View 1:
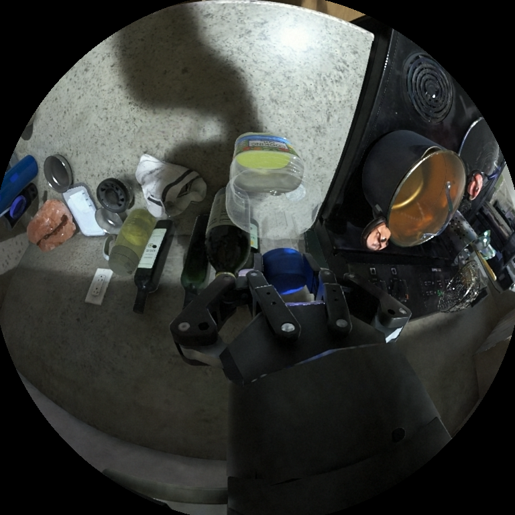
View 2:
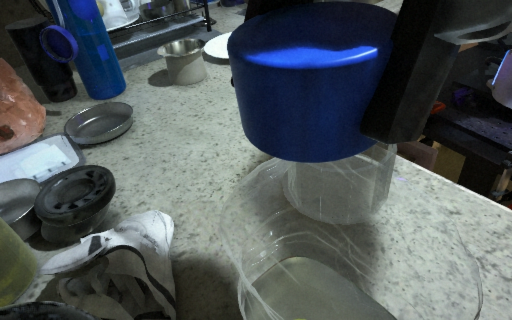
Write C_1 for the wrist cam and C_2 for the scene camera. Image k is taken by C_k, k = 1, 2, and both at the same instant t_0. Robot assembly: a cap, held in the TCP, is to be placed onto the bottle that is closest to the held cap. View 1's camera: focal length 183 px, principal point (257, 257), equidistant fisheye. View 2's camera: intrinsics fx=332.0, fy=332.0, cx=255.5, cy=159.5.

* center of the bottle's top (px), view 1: (281, 239)
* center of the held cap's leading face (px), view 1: (280, 260)
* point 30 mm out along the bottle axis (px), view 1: (285, 265)
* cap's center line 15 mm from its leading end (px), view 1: (282, 274)
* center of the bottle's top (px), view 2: (340, 137)
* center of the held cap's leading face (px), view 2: (314, 117)
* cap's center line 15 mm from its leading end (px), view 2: (312, 69)
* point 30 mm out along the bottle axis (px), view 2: (345, 50)
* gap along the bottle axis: 14.6 mm
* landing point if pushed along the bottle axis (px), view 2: (313, 157)
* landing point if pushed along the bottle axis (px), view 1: (279, 249)

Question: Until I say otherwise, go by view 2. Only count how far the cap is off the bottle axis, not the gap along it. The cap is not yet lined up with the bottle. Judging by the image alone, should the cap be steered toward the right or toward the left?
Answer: Toward the right

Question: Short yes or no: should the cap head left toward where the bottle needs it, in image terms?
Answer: No

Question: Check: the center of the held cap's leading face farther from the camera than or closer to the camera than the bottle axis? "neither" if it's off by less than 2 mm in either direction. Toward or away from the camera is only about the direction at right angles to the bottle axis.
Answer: closer

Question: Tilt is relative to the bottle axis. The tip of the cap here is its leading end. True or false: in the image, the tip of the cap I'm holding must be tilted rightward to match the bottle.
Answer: False

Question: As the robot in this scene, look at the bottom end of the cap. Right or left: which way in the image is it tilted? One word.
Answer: right

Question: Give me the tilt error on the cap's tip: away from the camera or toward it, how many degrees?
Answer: Away from the camera, 2°

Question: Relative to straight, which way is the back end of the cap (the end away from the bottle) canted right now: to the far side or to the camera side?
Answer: Camera side

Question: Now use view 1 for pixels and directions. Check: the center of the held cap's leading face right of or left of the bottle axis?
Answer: left
